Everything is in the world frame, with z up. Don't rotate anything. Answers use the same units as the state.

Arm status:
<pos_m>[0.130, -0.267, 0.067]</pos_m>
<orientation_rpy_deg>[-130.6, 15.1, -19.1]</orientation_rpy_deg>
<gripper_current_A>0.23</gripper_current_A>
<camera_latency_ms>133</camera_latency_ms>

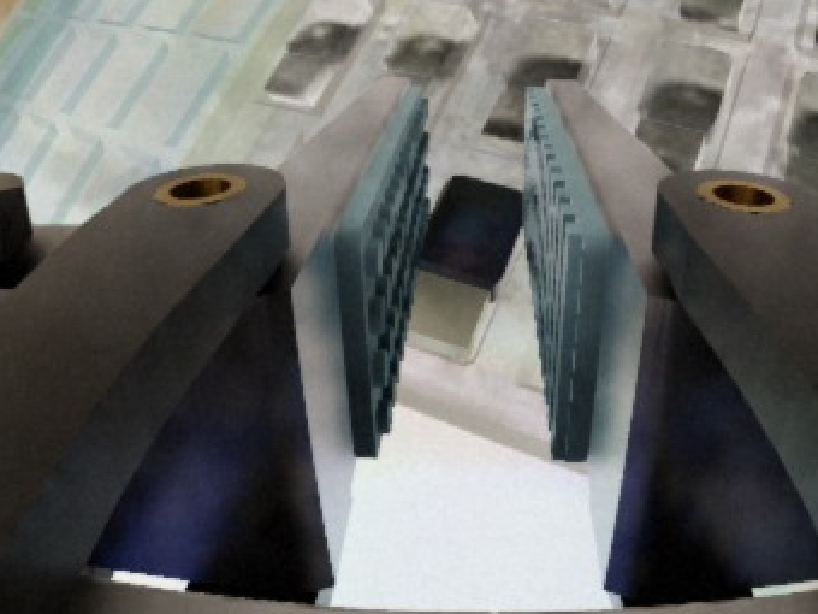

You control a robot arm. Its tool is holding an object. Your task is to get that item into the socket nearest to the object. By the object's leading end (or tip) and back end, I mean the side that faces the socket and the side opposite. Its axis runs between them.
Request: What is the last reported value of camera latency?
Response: 133 ms
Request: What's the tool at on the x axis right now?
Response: 0.130
